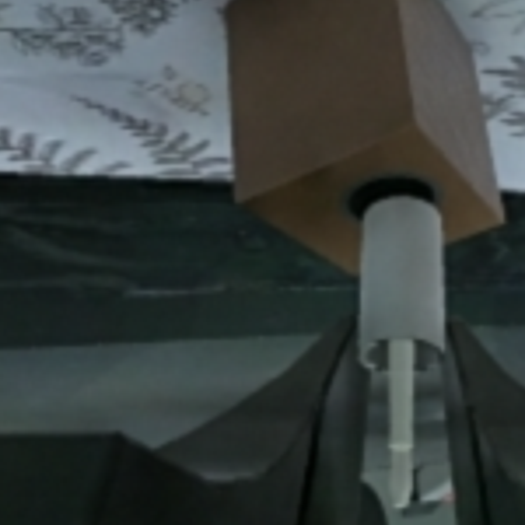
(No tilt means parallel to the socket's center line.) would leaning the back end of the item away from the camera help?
yes
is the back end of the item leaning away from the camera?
no
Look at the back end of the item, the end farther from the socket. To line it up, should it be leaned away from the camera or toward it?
Away
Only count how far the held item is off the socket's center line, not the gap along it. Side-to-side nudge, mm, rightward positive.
-1.7 mm
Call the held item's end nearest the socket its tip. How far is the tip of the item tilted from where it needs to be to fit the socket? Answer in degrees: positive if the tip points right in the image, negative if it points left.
+7°
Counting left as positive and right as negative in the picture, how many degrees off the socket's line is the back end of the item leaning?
7°
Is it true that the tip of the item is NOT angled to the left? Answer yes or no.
yes
